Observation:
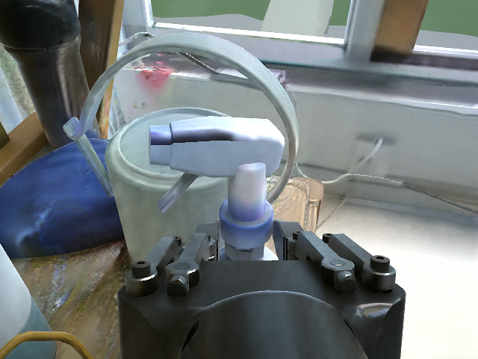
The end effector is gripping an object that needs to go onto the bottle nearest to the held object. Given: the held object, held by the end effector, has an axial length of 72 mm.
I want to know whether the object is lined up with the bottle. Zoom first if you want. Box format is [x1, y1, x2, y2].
[150, 40, 390, 280]
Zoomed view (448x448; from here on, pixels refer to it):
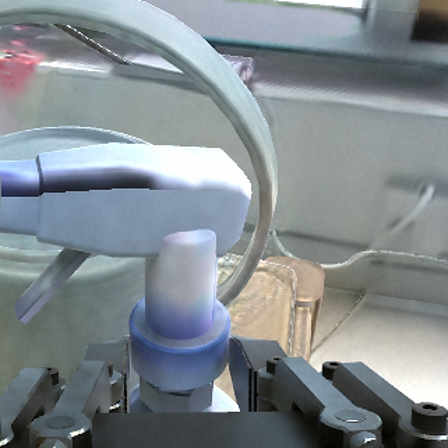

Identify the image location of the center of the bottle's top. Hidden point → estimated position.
(177, 367)

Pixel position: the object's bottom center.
(178, 354)

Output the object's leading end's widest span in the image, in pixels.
98

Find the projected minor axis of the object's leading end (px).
67

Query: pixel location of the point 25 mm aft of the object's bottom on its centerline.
(180, 294)

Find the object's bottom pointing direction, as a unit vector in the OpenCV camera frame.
[-0.01, 0.82, 0.57]

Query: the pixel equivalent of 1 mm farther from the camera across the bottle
2.2

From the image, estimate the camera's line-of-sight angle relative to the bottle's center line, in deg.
42

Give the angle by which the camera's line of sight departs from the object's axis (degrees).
48

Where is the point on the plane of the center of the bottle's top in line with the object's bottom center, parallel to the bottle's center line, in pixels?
(178, 374)

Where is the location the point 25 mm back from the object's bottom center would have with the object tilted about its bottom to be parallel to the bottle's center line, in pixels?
(180, 299)

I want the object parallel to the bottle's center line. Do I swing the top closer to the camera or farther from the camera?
Closer

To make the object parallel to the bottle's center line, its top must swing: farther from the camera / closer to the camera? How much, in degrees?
5° closer

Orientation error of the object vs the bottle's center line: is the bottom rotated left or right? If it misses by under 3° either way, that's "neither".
neither

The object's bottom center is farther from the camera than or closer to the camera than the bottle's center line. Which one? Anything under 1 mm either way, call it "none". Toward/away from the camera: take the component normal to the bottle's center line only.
Closer

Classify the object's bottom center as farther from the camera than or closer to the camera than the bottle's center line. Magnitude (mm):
3.5 mm closer

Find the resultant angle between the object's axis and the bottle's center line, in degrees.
5
